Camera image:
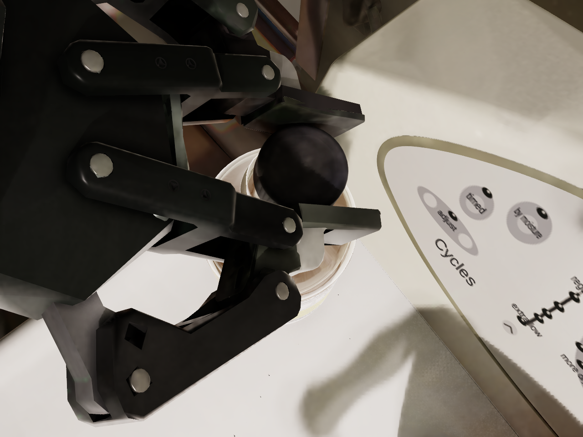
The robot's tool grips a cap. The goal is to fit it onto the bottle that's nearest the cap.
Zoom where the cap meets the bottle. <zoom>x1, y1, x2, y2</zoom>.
<zoom>220, 110, 390, 280</zoom>
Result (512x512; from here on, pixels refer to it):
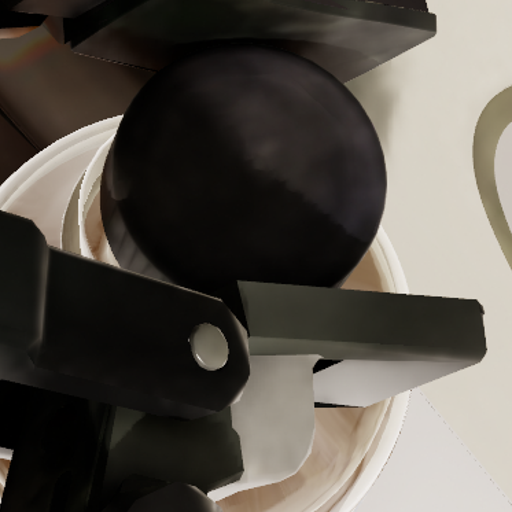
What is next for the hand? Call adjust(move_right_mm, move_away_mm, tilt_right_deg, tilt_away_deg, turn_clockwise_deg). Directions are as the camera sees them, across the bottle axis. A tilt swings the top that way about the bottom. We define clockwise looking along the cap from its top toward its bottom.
adjust(-5.5, 1.0, -7, 0, 0)
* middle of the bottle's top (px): x=185, y=205
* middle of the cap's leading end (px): x=234, y=203
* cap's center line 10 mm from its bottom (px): x=250, y=174
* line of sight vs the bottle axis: 18°
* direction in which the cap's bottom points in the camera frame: [-0.16, 0.24, 0.96]
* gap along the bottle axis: 6 mm
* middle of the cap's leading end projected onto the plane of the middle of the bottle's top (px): x=232, y=218
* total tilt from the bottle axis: 7°
